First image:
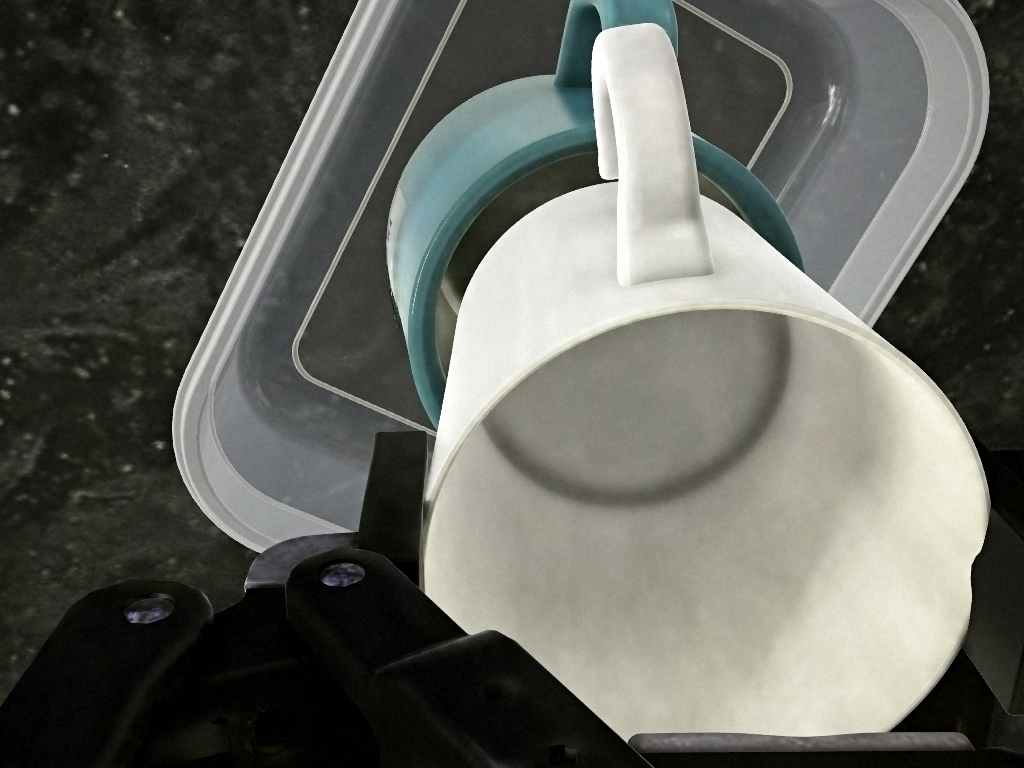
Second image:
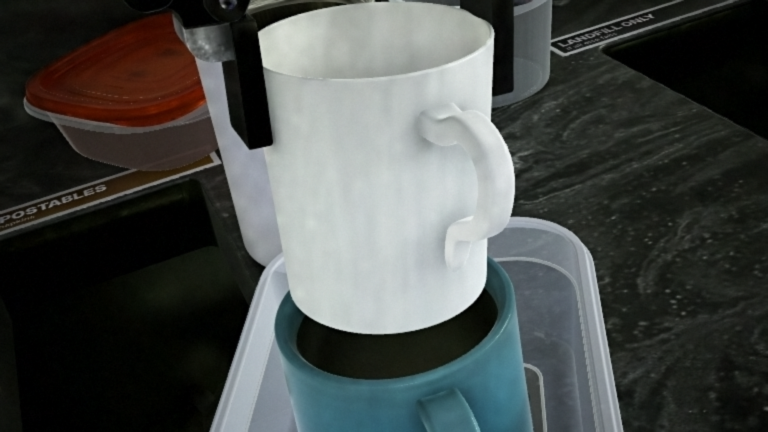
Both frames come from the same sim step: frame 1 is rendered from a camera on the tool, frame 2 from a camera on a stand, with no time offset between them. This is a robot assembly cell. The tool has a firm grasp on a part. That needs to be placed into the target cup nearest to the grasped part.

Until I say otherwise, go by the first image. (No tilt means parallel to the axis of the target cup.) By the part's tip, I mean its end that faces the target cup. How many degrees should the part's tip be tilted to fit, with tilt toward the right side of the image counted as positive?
-6°
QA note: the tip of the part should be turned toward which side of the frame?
Left
